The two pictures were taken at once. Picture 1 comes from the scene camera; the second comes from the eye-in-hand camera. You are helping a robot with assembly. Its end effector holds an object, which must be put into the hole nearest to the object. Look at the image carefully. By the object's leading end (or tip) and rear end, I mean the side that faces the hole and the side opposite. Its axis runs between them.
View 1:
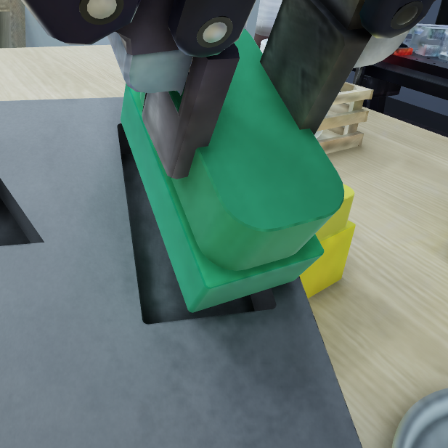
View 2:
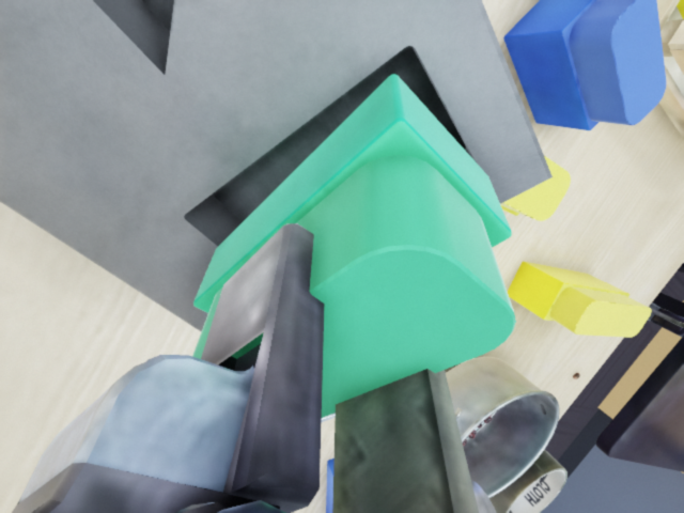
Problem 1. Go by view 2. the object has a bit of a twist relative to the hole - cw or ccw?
ccw
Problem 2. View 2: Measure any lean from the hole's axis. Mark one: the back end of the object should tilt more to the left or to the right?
right
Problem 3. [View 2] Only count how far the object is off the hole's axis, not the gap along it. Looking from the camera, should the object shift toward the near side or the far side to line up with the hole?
Near side
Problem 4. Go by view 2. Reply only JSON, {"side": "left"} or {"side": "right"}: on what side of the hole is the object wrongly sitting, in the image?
{"side": "right"}
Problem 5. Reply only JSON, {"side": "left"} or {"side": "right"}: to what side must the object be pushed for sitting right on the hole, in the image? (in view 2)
{"side": "left"}
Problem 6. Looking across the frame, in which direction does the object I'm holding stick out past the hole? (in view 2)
To the right.
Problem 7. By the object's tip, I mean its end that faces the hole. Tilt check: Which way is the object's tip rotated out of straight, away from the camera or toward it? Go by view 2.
The tip is rotated 4.6° toward the camera.
